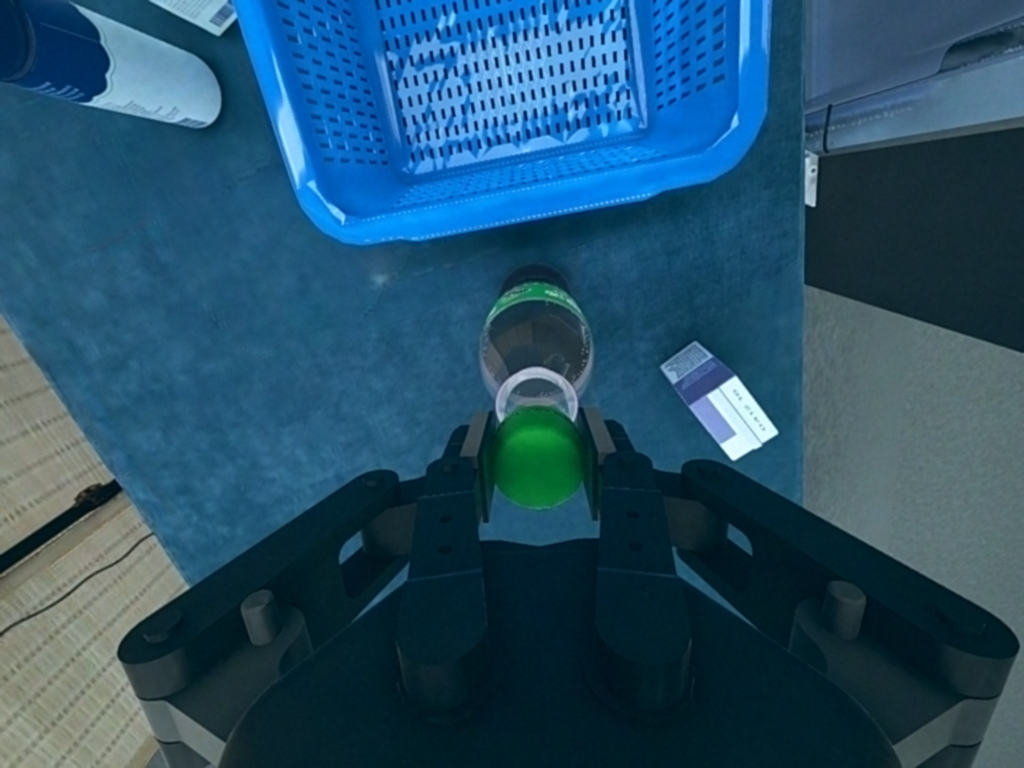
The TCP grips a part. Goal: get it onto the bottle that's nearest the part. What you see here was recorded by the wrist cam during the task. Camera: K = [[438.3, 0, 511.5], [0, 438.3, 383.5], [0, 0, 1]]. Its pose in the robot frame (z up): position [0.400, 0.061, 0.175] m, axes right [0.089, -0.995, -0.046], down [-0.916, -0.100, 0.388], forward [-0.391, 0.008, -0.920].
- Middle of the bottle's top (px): (536,426)
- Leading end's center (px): (537,445)
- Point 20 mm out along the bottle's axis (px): (537,455)
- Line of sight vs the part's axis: 26.6°
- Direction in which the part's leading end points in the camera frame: [0.03, -0.32, 0.95]
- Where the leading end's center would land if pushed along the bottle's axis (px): (536,430)
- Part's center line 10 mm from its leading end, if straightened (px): (537,461)
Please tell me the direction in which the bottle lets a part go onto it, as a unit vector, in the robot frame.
[0.00, 0.00, -1.00]
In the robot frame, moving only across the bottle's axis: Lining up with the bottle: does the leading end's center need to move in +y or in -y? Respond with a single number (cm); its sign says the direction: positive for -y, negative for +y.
-0.02
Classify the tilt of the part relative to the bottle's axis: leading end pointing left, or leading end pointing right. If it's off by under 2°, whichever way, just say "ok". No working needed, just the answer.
ok
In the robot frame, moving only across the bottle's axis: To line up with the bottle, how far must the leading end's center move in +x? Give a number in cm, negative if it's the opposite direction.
0.16
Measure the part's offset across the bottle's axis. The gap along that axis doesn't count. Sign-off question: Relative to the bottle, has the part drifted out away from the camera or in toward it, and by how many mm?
Out away from the camera, 1.6 mm
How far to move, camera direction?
1.6 mm toward the camera.
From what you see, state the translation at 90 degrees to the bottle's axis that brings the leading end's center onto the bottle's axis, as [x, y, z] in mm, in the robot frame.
[1.6, 0.2, 0.0]
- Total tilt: 4.4°
